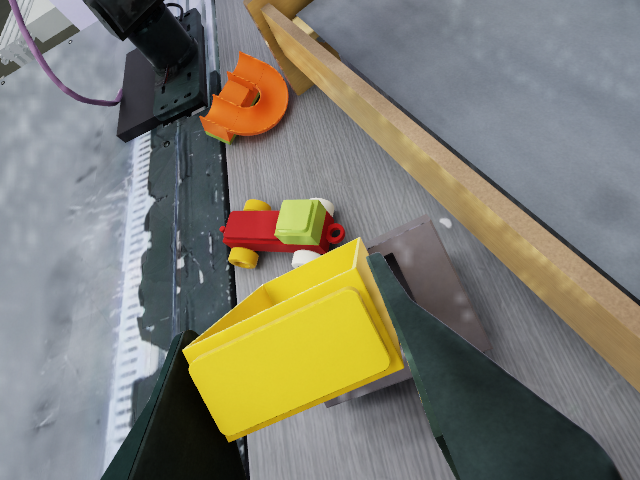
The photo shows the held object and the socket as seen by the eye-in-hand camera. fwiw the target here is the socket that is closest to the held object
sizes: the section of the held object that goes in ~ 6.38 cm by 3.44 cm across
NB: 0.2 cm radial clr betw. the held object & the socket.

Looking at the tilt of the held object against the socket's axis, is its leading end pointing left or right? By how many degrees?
left, 1°

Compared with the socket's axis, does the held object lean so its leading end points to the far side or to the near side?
far side

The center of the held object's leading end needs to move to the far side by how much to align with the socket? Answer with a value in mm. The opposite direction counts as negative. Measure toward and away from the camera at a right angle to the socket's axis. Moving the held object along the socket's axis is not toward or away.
+7

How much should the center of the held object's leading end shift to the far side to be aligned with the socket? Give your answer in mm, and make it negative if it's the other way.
+7

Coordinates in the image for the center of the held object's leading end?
(323, 288)

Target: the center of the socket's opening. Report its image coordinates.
(354, 304)

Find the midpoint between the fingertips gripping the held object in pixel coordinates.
(292, 325)

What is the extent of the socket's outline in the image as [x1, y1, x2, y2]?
[291, 252, 421, 351]

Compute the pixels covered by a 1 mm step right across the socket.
1.7

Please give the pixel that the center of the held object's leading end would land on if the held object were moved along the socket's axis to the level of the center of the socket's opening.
(326, 282)
